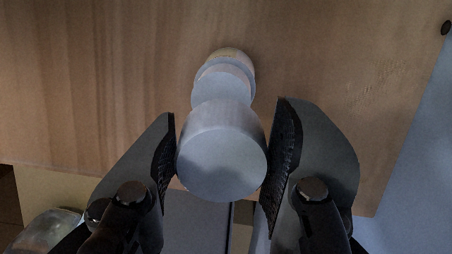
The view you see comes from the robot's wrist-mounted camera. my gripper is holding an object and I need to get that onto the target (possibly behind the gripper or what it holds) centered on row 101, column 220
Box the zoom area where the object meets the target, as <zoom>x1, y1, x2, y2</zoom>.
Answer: <zoom>140, 20, 310, 190</zoom>
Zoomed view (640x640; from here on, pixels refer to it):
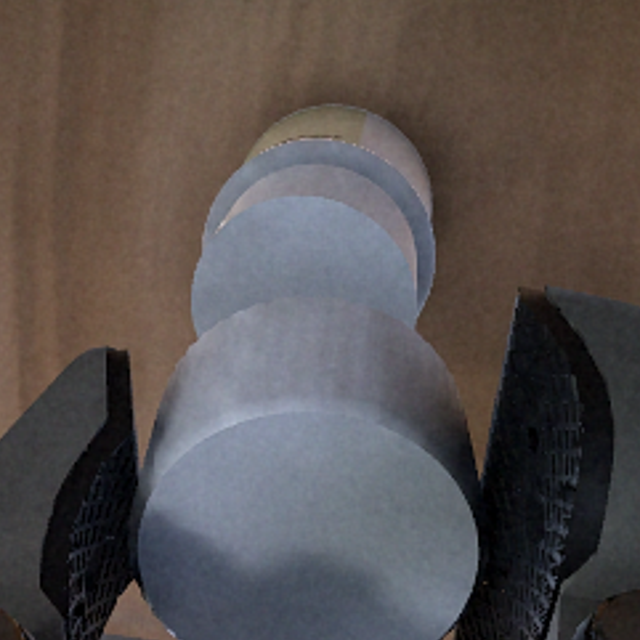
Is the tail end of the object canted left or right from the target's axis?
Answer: Right
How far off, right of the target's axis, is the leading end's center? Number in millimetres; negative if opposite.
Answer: 5.0
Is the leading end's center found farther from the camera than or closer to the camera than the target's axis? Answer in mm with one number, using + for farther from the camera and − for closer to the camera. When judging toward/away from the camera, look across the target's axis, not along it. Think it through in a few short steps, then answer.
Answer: Leading end at (311, 437), target at (303, 308)
Gap along the axis ≈ 29.7 mm
Pushed straight on, it lands at (329, 351)
Its miss has a component of 35.8 px farther from the camera
Scale that way ≈ 6.65 px/mm
Offset = 35.8 / 6.65 = 5.4 mm
=> 5.4
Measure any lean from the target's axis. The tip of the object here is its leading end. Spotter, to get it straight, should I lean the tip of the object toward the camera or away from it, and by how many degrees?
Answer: Away from the camera, 5°
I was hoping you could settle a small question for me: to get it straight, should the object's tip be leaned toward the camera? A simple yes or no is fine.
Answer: No
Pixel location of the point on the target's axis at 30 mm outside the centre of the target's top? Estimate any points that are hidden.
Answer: (279, 387)
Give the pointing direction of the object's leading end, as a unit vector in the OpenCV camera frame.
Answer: [0.01, -0.48, 0.88]
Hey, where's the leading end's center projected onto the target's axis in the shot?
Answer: (280, 386)
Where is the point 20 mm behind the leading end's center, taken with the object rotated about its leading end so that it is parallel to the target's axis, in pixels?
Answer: (295, 518)
